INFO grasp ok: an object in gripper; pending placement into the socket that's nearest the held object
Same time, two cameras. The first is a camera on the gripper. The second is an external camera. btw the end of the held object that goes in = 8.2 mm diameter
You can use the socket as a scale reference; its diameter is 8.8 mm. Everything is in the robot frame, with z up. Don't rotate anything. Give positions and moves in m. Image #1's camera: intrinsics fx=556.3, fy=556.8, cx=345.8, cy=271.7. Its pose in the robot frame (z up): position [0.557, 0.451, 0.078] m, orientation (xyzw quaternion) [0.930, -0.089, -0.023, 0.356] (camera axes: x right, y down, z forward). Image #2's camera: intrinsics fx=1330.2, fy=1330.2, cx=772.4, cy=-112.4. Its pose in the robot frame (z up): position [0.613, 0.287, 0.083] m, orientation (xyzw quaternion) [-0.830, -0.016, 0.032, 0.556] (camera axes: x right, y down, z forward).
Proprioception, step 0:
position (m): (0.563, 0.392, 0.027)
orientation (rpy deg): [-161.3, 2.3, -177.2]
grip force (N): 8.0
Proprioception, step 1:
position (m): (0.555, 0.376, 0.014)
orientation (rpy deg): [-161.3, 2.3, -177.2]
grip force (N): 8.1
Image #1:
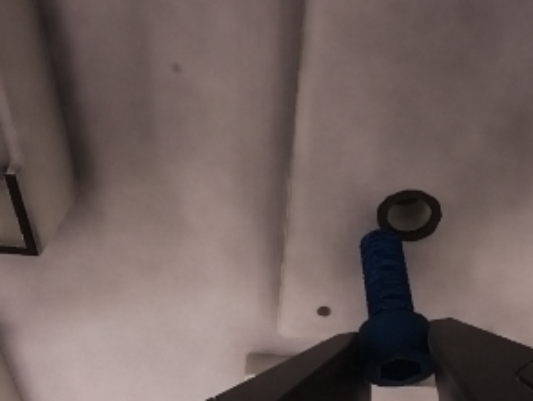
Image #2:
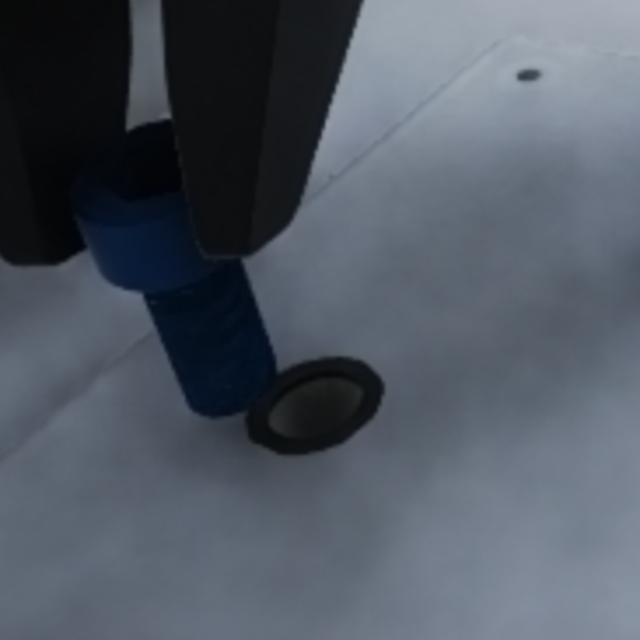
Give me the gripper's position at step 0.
(0.563, 0.392, 0.027)
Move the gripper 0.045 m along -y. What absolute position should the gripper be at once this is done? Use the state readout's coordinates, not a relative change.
(0.555, 0.331, 0.014)
